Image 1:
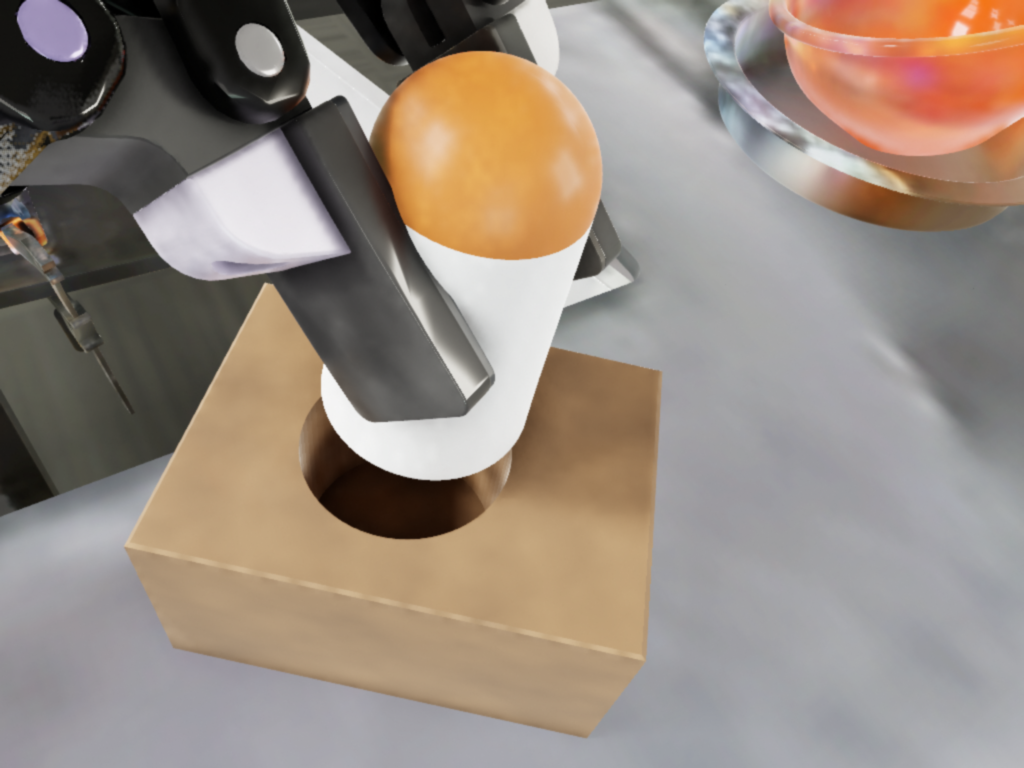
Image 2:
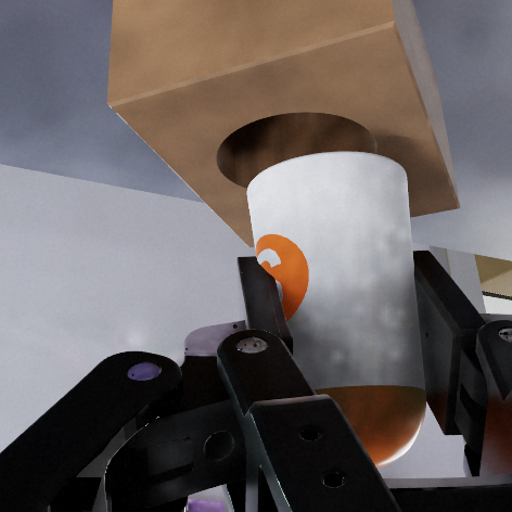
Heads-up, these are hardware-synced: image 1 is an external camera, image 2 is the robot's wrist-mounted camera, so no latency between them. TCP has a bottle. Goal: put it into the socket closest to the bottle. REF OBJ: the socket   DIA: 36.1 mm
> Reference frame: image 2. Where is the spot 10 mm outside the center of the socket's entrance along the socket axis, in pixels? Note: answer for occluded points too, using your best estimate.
(298, 195)
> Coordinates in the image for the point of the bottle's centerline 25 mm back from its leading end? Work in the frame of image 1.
(453, 291)
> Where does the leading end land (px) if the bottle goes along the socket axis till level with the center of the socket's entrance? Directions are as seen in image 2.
(322, 154)
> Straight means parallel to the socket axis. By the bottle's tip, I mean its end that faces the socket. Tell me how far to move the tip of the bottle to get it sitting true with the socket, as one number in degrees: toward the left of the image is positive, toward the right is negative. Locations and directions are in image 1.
-6°
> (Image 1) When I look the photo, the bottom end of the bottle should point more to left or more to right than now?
right
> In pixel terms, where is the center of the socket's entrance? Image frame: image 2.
(295, 157)
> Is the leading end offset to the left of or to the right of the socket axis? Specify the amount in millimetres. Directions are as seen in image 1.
2.4 mm right
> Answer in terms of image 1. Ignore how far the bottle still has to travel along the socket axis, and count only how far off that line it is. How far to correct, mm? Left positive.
2.4 mm
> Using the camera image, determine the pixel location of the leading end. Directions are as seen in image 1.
(426, 392)
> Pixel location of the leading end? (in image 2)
(325, 184)
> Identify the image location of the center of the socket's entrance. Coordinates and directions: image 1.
(407, 444)
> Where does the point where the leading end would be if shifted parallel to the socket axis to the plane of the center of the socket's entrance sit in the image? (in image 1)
(423, 419)
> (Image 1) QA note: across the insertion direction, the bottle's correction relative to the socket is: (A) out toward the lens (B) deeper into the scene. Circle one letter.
A
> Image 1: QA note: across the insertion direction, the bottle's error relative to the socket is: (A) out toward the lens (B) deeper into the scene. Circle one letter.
B
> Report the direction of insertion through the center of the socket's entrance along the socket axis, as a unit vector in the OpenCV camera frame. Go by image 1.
[-0.14, 0.62, 0.77]
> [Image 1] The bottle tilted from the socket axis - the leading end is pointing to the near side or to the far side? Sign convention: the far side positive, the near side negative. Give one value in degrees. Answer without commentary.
1
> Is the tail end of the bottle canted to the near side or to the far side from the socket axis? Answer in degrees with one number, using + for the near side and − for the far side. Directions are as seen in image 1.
1
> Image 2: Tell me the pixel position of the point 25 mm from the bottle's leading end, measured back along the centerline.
(337, 293)
